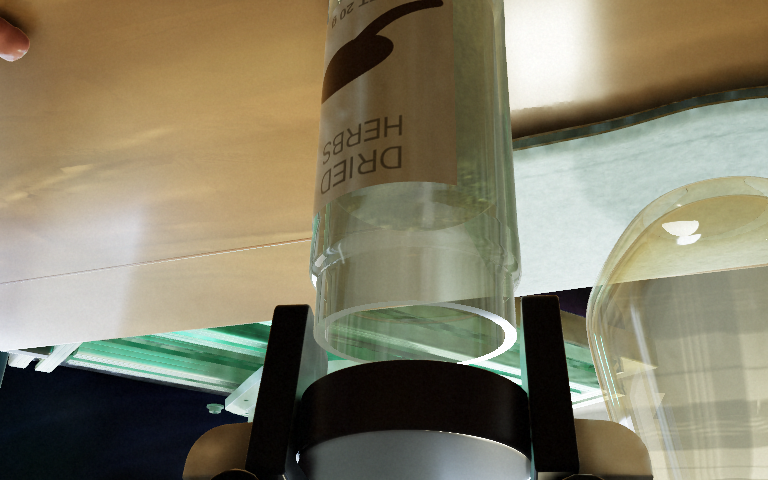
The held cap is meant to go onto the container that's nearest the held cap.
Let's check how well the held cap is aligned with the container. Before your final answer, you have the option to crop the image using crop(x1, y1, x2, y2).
crop(230, 90, 620, 480)
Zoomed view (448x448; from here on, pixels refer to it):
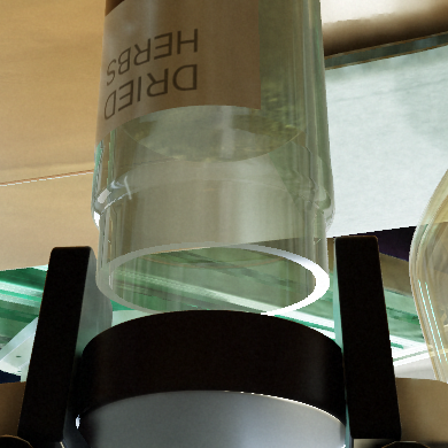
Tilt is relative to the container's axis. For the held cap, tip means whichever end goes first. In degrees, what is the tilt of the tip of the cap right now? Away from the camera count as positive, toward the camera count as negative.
+7.7°
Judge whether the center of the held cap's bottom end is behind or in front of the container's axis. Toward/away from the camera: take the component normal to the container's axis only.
behind
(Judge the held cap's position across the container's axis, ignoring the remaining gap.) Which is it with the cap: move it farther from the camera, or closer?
Move it closer to the camera, 7.2 mm.
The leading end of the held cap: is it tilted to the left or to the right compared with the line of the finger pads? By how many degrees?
0.2° left
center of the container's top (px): (211, 285)
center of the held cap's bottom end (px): (213, 366)
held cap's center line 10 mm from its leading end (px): (212, 425)
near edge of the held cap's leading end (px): (214, 308)
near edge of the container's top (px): (211, 241)
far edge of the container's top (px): (211, 320)
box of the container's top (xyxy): [96, 242, 329, 319]
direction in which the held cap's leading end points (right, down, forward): [0.03, -0.82, 0.57]
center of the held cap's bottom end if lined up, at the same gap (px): (211, 354)
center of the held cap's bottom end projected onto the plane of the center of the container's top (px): (213, 299)
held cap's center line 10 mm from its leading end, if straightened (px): (213, 427)
